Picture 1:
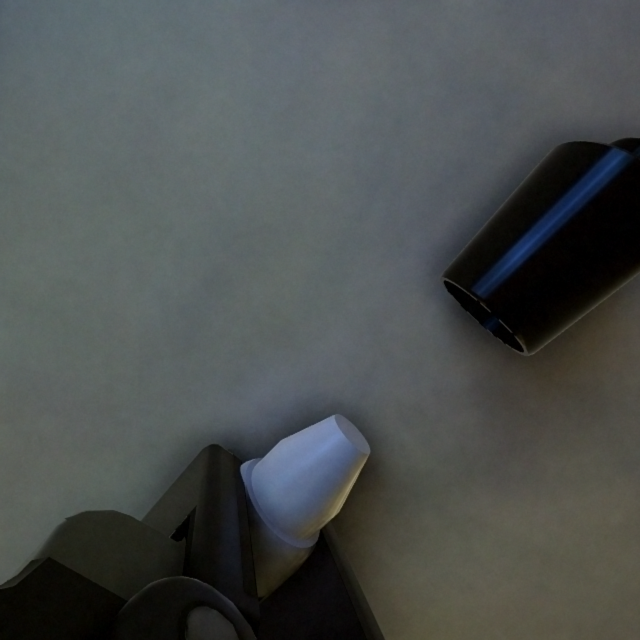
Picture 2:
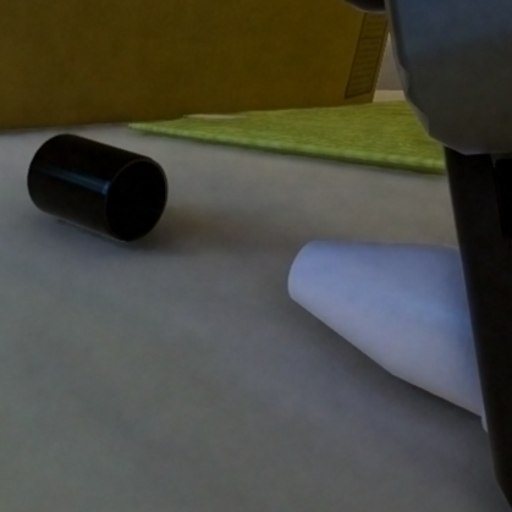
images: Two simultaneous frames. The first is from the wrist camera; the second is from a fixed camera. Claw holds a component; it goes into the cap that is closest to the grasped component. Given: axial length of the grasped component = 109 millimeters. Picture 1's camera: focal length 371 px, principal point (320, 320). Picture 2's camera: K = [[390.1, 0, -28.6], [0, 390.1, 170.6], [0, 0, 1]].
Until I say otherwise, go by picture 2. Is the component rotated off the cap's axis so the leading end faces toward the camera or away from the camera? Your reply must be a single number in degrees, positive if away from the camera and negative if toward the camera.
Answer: 0
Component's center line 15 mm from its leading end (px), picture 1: (289, 493)
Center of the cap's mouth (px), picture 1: (481, 315)
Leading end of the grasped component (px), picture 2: (307, 270)
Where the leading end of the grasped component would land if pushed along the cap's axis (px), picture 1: (478, 315)

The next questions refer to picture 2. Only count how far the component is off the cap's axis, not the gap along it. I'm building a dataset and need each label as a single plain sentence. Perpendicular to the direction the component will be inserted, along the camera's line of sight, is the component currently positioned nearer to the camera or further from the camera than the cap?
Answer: It is positioned further from the camera.
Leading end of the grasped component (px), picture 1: (352, 433)
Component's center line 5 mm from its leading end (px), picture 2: (358, 288)
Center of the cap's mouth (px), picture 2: (137, 200)
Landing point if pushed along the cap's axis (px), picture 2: (138, 209)
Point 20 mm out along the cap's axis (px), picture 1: (382, 408)

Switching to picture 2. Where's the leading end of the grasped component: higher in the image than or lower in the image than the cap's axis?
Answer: Lower

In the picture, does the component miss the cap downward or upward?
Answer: It misses downward in the picture.
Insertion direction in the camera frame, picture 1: [0.69, -0.71, -0.16]
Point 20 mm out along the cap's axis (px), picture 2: (250, 238)

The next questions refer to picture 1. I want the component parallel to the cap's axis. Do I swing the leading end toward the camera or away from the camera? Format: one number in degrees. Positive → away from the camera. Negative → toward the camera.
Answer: -1

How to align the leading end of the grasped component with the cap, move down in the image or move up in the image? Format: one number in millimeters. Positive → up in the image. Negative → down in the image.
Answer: 0

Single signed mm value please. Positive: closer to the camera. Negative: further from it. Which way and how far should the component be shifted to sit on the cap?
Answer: 2
